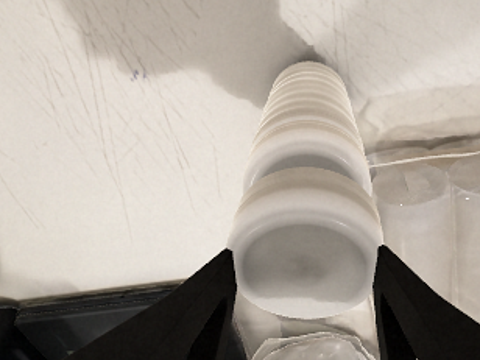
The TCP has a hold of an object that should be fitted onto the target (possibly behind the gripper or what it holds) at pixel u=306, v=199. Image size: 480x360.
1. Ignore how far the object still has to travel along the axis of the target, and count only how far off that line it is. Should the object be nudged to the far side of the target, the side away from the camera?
No

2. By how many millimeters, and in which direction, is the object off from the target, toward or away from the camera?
4.7 mm away from the camera

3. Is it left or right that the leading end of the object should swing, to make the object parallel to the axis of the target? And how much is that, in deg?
1° left

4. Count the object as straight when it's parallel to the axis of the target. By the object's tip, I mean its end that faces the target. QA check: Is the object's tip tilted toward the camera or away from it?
The tip is tilted 2° toward the camera.

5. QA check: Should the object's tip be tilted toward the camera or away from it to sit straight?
The tip should be tilted 2° away from the camera.

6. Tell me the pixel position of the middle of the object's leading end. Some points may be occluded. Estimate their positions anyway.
(307, 228)

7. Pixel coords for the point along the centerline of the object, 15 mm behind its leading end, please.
(305, 258)

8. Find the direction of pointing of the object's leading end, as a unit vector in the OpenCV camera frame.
[0.02, -0.52, 0.85]

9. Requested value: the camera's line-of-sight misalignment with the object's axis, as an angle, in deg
41

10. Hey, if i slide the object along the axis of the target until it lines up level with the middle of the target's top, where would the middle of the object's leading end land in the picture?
(307, 209)

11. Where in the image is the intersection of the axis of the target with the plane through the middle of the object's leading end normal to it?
(306, 218)
